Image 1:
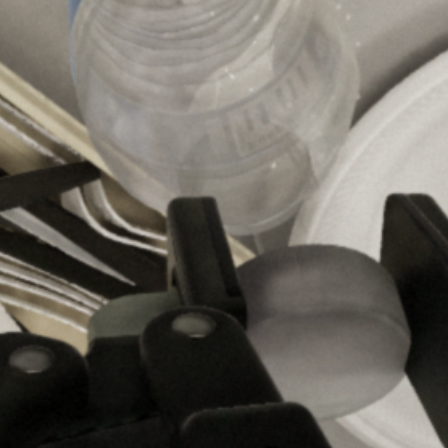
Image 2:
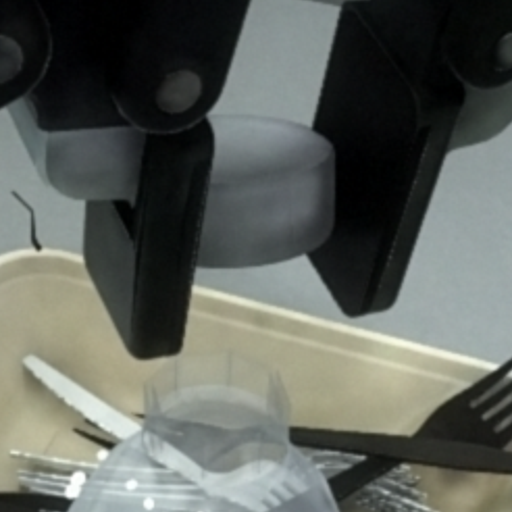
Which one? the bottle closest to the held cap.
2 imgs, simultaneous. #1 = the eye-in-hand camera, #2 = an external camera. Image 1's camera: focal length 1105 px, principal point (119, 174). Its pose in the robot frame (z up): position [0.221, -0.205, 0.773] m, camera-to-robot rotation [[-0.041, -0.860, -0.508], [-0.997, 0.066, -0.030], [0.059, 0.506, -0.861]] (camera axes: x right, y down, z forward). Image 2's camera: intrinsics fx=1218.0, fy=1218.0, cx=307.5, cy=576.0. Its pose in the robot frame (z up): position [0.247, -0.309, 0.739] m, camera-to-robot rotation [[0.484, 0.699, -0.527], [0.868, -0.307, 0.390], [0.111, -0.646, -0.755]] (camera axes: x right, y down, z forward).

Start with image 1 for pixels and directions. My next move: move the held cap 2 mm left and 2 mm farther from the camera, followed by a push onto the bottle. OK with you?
No. Tilt the held cap's back end 4 degrees right and 13 degrees closer to the camera, pivoting on its leading end. Then make that move, and push it straight on.
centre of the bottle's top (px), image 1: (253, 204)
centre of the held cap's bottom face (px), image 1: (298, 305)
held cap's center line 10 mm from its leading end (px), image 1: (310, 359)
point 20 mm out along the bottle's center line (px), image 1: (273, 269)
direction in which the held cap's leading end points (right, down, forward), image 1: [-0.06, -0.70, 0.71]
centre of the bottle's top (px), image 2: (219, 394)
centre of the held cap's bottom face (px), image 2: (229, 230)
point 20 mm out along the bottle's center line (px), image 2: (226, 293)
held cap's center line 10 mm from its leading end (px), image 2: (226, 159)
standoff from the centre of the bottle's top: 33 mm
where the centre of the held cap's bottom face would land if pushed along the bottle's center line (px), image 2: (216, 404)
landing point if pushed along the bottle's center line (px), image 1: (261, 193)

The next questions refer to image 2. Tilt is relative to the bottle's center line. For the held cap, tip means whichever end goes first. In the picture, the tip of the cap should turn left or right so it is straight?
left

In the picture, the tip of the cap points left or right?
right

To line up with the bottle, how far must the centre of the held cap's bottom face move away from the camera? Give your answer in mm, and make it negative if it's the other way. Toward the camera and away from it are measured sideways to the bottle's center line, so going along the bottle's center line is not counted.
3

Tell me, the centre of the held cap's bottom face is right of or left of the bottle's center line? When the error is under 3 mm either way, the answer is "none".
none
